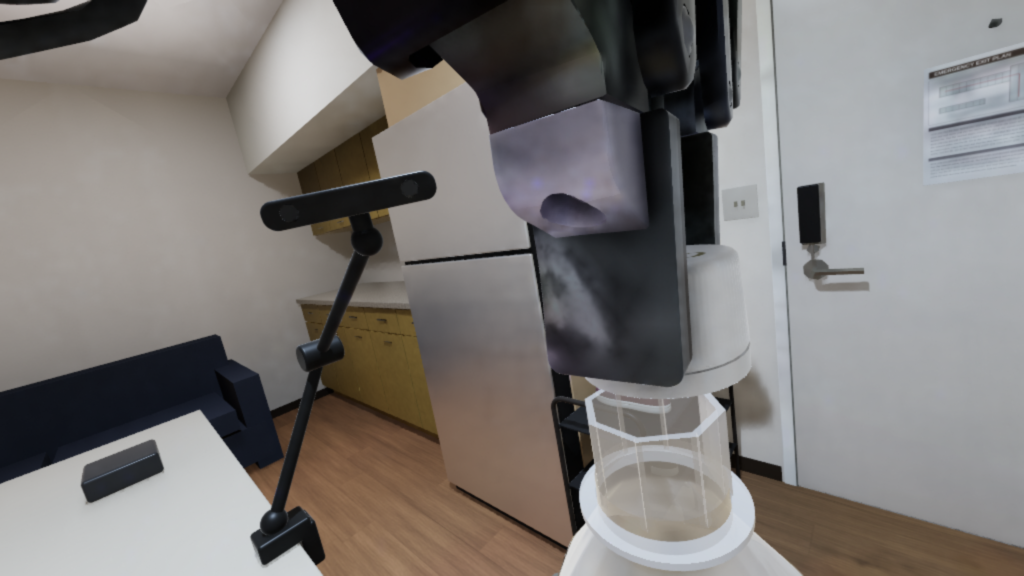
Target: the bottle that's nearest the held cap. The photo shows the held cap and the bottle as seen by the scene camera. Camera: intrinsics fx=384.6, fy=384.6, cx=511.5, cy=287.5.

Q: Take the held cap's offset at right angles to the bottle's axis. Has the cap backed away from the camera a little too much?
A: Yes

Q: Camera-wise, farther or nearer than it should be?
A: Farther

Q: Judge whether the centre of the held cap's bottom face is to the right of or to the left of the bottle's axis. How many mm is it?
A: Right, 3.0 mm

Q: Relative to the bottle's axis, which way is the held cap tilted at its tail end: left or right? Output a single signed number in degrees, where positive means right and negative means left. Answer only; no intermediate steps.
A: -1
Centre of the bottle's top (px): (649, 403)
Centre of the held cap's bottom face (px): (660, 362)
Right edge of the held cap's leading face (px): (749, 357)
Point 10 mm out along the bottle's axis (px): (642, 355)
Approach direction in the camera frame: [0.17, 0.97, 0.17]
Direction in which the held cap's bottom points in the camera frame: [0.19, 0.97, 0.17]
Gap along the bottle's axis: 6.5 mm
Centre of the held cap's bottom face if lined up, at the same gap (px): (645, 372)
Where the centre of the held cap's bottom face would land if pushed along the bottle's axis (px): (664, 392)
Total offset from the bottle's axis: 5.4 mm
